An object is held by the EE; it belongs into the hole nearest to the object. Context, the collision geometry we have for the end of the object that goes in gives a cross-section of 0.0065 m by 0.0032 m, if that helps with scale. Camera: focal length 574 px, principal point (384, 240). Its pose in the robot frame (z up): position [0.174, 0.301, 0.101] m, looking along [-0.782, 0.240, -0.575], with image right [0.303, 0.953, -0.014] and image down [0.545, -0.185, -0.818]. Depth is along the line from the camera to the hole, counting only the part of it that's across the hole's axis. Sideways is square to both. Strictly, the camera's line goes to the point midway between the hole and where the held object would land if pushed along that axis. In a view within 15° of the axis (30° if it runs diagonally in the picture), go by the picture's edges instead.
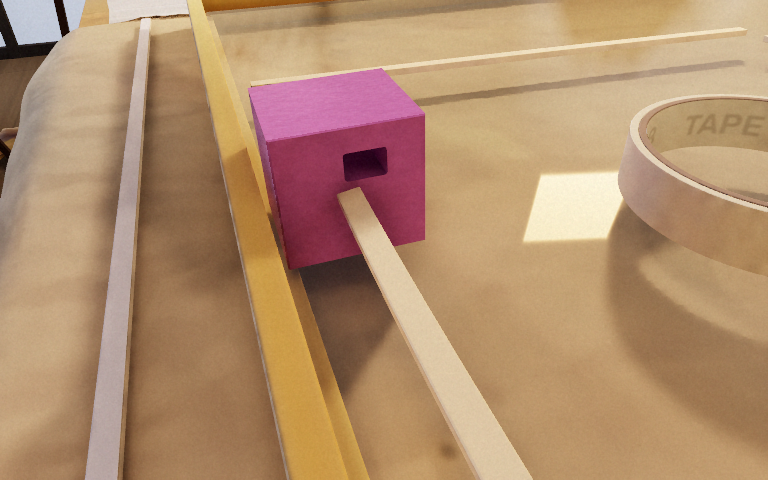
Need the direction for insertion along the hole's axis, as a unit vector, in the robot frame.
[-1.00, 0.00, 0.00]
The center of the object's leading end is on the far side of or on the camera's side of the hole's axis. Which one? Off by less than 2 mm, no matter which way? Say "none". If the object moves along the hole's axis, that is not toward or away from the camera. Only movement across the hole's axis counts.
far side
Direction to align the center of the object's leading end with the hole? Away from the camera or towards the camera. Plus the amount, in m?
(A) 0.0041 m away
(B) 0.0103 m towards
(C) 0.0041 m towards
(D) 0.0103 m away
C
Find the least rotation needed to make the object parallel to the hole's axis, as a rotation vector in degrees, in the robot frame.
[0, 3, -1]
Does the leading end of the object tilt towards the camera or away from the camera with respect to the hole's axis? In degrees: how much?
away, 2.1°
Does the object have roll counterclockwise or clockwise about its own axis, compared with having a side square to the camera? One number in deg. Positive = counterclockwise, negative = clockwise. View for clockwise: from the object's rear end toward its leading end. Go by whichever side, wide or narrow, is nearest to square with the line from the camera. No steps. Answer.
-13.2
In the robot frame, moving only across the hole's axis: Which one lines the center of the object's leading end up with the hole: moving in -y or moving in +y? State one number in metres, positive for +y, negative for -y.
+0.0048
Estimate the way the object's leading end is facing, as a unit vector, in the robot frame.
[-1.00, -0.02, -0.05]
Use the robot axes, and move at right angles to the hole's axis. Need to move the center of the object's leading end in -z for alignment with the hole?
no
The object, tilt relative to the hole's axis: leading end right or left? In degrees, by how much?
left, 2.0°
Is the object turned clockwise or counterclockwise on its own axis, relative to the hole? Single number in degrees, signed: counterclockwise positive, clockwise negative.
+9.2
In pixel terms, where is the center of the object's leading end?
(349, 195)
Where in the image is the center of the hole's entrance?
(365, 164)
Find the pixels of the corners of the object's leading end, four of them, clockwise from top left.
(336, 194), (359, 185), (362, 197), (339, 205)
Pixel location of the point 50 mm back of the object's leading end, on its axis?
(429, 326)
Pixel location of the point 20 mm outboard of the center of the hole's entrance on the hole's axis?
(392, 206)
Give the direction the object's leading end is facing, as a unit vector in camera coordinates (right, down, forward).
[-0.32, -0.50, 0.80]
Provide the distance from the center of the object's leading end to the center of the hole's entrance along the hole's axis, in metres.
0.0019 m
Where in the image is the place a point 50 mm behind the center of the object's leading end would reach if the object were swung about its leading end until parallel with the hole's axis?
(424, 338)
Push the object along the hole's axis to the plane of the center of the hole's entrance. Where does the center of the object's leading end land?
(347, 192)
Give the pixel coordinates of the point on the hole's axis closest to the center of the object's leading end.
(367, 168)
